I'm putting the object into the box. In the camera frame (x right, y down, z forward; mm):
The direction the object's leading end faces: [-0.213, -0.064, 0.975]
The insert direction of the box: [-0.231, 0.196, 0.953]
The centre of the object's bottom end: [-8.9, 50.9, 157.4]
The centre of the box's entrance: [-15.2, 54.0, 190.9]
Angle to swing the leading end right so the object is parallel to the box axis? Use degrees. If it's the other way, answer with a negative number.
-1

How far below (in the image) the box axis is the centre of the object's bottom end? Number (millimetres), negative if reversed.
3.7

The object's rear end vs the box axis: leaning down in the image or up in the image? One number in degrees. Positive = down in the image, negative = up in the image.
15

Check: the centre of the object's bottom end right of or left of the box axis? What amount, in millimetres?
left, 1.7 mm
